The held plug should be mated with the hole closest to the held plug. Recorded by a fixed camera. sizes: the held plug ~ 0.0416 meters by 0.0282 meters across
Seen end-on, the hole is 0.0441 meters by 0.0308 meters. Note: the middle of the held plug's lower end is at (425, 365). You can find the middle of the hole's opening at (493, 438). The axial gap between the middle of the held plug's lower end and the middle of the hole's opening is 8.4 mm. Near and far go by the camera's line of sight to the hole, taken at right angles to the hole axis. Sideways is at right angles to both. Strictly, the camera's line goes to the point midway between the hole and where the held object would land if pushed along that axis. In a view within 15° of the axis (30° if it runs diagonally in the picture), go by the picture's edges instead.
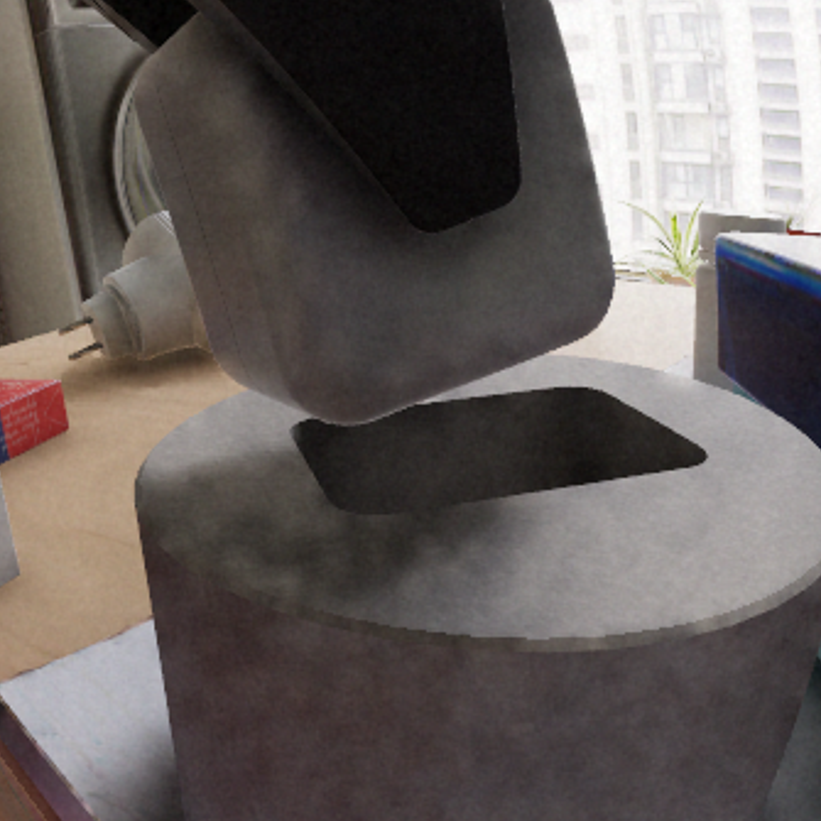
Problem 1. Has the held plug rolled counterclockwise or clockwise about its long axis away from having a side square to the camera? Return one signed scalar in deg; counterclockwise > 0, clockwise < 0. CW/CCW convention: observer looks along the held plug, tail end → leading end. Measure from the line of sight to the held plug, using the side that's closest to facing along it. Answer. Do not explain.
+30.5
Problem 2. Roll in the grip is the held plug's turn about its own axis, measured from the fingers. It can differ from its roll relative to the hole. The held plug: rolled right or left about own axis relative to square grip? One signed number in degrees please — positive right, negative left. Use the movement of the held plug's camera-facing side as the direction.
+14.6
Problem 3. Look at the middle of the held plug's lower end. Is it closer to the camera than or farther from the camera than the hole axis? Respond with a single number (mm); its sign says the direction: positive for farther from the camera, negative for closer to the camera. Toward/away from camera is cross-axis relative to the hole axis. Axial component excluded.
0
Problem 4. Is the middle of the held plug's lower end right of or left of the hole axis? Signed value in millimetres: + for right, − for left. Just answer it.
-8
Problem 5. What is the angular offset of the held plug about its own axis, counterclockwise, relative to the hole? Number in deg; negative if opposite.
+13.7
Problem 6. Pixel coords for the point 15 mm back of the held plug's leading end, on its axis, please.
(394, 233)
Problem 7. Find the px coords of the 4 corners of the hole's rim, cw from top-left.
(282, 421), (589, 383), (725, 461), (340, 521)
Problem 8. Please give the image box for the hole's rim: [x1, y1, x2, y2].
[282, 383, 725, 521]
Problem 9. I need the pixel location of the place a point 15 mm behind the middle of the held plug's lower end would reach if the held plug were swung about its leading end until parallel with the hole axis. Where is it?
(415, 230)
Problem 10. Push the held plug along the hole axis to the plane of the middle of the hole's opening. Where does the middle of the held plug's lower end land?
(427, 436)
